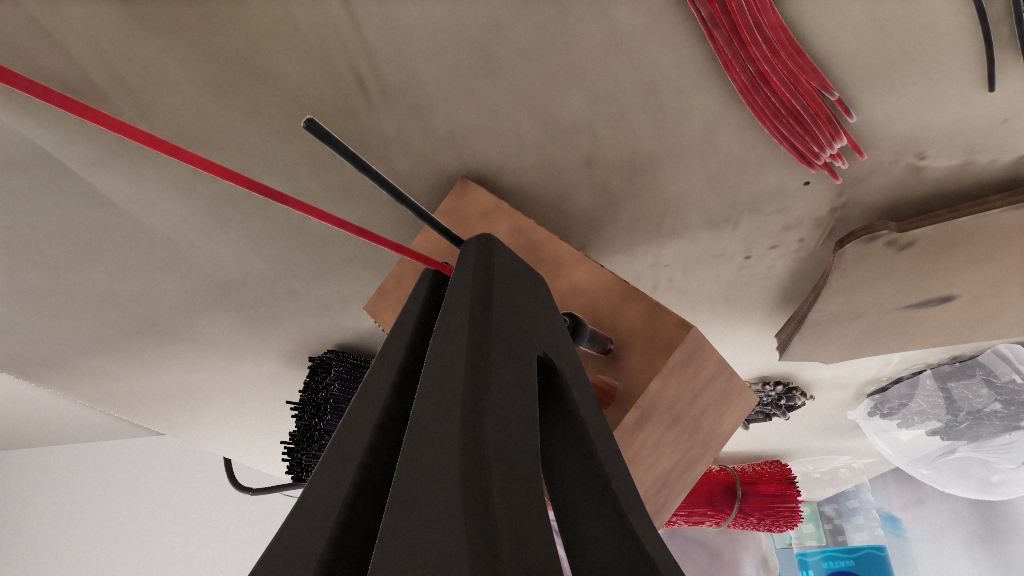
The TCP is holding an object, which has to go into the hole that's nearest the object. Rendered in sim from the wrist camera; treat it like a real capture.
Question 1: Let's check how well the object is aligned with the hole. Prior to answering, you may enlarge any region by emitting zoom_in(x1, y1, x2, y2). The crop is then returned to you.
zoom_in(480, 240, 700, 460)
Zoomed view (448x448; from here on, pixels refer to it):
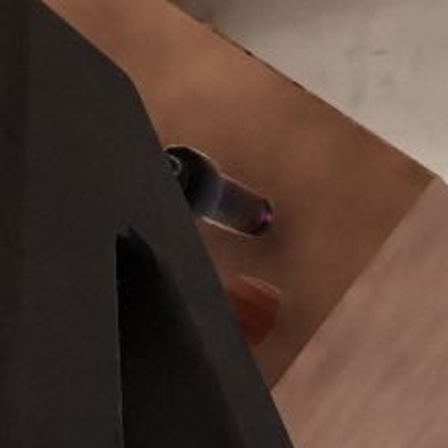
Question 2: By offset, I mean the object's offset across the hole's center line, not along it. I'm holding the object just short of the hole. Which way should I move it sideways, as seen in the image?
Left.
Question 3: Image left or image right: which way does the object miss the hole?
Image right
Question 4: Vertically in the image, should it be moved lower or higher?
Lower
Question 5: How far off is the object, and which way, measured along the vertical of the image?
7.5 mm toward the top
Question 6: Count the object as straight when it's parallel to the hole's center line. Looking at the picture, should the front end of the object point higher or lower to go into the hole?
lower
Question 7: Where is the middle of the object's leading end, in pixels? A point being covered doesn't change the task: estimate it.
(258, 218)
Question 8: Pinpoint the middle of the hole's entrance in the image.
(243, 311)
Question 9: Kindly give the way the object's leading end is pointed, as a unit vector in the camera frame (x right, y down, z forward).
[0.56, 0.28, 0.78]
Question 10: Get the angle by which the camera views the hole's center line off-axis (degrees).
26°
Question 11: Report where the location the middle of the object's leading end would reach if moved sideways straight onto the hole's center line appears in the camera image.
(236, 307)
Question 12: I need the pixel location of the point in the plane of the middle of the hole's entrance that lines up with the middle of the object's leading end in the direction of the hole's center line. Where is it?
(265, 222)
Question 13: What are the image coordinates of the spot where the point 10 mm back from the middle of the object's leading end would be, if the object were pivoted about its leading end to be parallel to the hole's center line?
(210, 182)
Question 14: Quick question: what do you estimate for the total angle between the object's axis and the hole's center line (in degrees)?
6°
